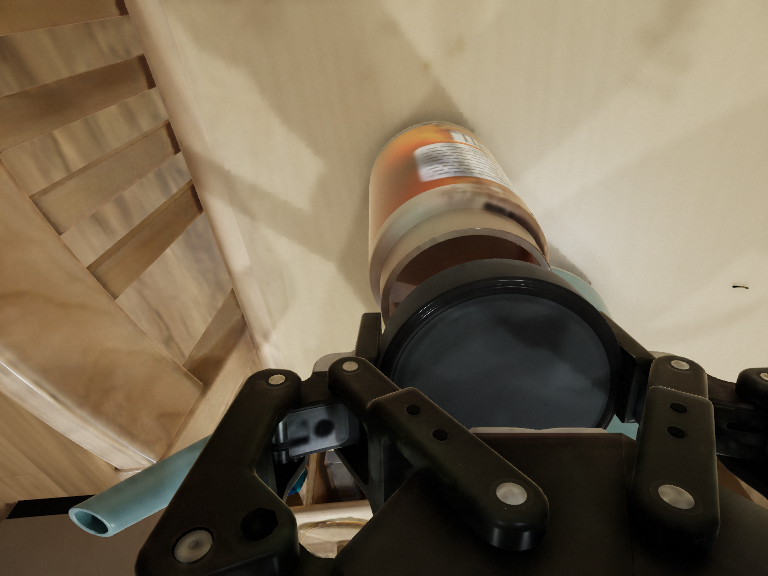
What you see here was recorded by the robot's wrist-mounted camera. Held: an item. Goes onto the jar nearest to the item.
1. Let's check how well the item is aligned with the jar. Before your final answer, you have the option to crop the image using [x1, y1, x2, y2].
[380, 160, 740, 520]
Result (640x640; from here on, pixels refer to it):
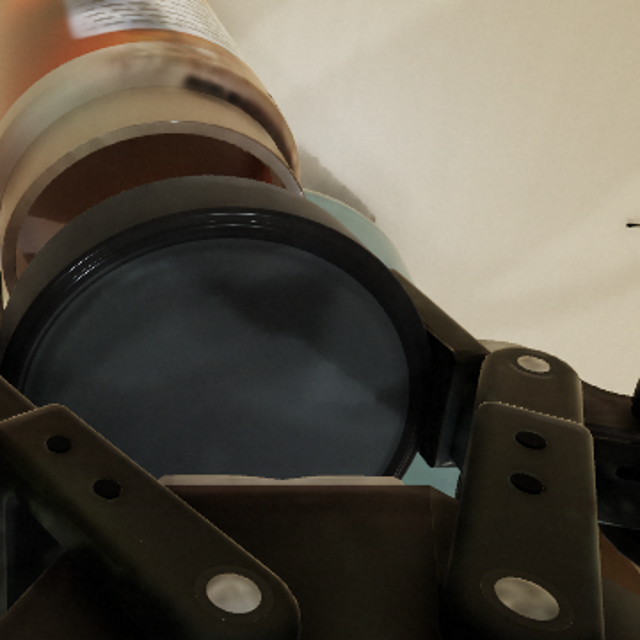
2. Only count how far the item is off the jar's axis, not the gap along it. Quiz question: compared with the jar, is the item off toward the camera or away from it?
Away from it
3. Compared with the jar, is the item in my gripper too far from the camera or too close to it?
It's too far from the camera.
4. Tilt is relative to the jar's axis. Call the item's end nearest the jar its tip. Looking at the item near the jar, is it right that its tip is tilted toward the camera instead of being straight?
No
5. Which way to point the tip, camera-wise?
Toward the camera.
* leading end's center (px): (191, 363)
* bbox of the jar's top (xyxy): [0, 119, 311, 368]
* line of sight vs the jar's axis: 39 degrees
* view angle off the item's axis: 32 degrees
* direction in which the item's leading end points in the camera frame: [0.01, -0.35, 0.94]
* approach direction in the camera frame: [-0.02, -0.57, 0.82]
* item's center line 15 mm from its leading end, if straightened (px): (210, 425)
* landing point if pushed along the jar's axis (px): (163, 271)
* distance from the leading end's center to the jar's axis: 4 mm
